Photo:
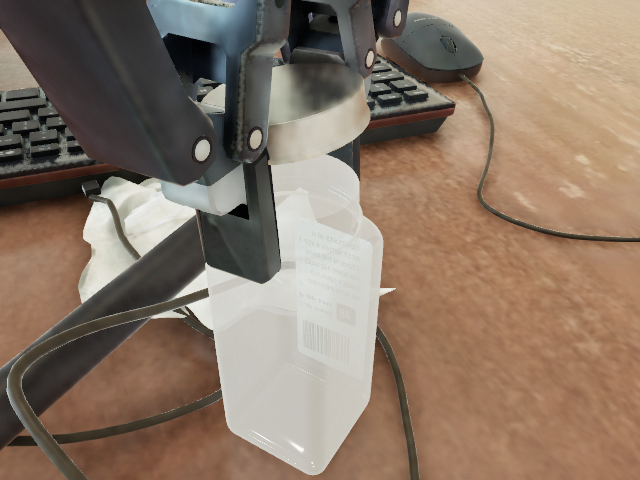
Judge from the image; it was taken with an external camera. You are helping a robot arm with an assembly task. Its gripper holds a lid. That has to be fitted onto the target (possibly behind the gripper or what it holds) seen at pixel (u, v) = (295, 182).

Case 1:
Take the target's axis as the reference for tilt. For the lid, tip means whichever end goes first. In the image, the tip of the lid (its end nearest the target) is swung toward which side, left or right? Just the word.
right
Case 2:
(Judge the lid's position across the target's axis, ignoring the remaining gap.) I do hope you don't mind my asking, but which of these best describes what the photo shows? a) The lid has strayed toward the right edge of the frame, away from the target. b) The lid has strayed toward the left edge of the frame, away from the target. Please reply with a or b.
b
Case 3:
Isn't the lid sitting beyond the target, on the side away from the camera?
Yes
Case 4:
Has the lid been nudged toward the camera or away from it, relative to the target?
Away from it
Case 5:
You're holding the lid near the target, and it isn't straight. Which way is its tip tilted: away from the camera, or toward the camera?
toward
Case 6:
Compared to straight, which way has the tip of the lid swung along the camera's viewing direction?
Toward the camera
